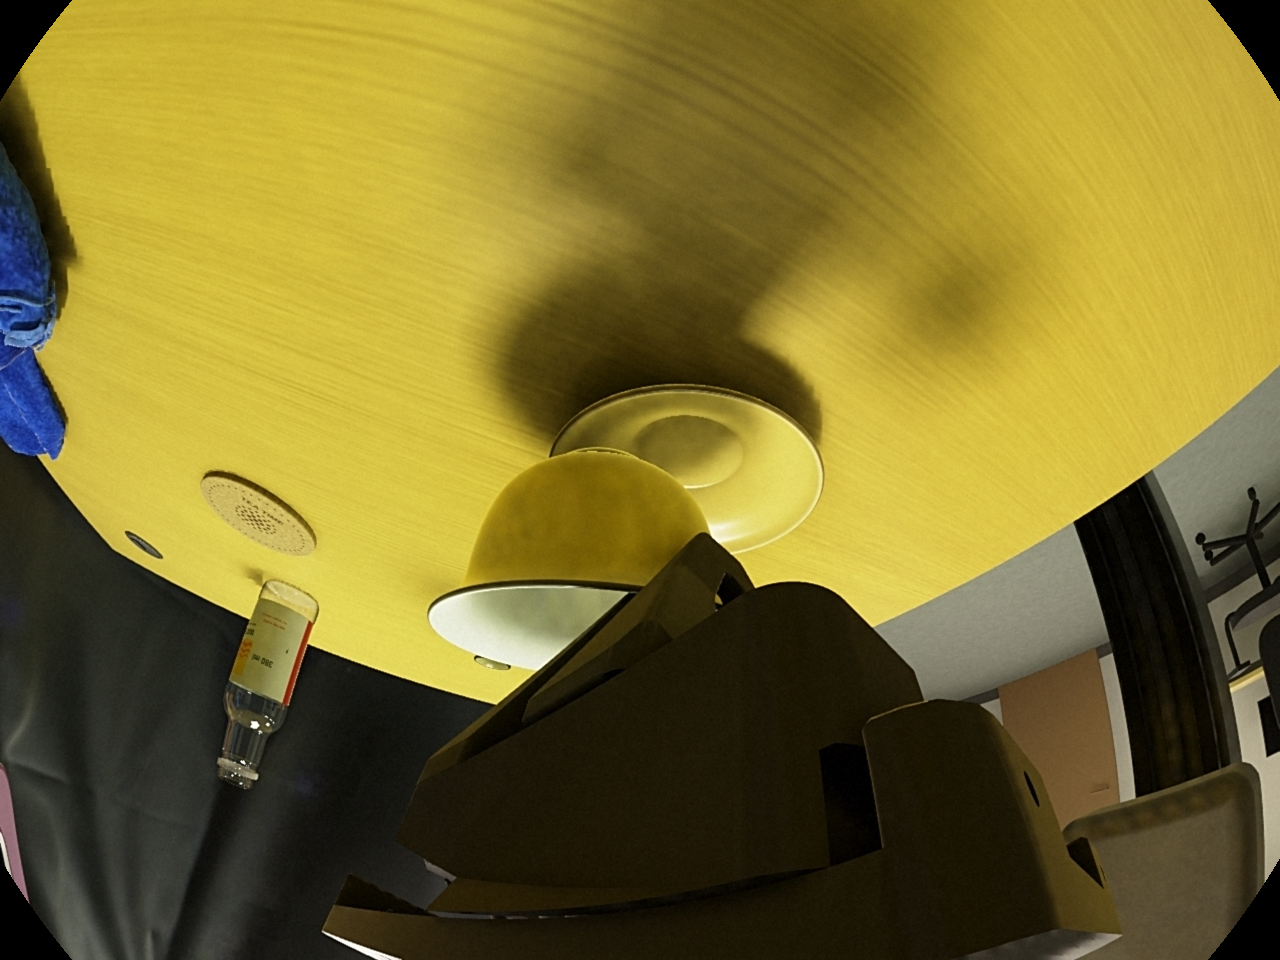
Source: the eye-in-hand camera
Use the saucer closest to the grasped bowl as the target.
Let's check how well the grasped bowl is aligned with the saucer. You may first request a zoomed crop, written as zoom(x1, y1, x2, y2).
zoom(170, 100, 870, 800)
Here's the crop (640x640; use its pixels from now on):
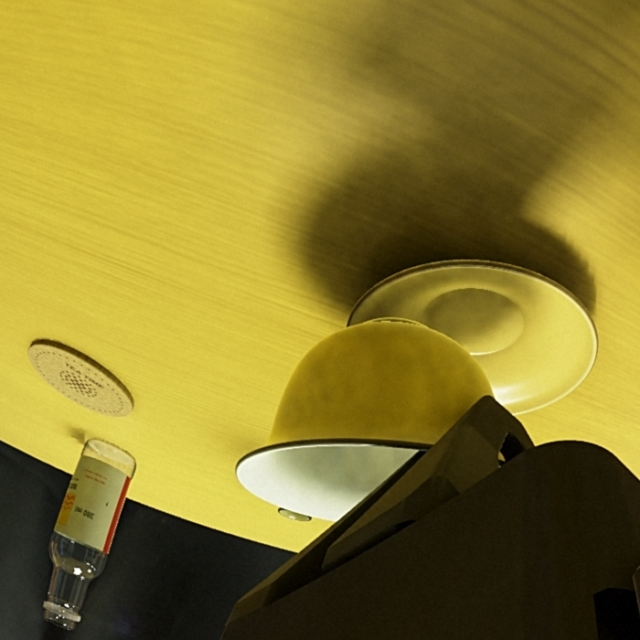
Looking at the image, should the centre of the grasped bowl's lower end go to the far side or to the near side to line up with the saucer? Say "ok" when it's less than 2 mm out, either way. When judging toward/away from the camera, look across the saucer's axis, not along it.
Far side
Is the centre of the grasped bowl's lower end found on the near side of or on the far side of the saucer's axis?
Near side
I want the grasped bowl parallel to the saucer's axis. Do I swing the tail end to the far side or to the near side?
Near side
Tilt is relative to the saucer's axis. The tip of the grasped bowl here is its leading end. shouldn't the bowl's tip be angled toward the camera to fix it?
no
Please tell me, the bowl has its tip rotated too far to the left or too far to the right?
Too far to the left.
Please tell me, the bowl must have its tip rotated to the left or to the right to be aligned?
To the right.
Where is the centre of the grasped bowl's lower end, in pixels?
[394, 344]
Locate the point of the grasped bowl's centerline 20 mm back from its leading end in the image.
[391, 394]
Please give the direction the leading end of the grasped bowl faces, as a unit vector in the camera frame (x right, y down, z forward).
[0.01, -0.83, 0.55]
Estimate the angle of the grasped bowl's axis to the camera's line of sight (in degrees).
56
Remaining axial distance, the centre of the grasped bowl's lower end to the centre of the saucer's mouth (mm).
4.1 mm
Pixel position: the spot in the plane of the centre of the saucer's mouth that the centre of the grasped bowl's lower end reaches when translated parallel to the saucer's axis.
[395, 336]
